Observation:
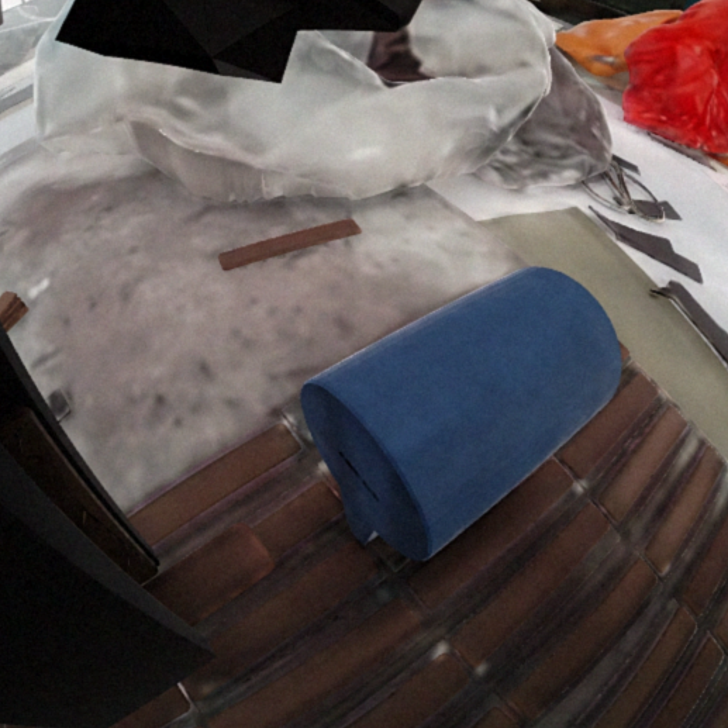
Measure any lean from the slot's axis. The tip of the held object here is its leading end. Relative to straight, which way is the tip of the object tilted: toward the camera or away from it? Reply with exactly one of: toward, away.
away

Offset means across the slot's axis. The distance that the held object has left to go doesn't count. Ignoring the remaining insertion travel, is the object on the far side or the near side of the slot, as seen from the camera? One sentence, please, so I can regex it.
It is on the near side.
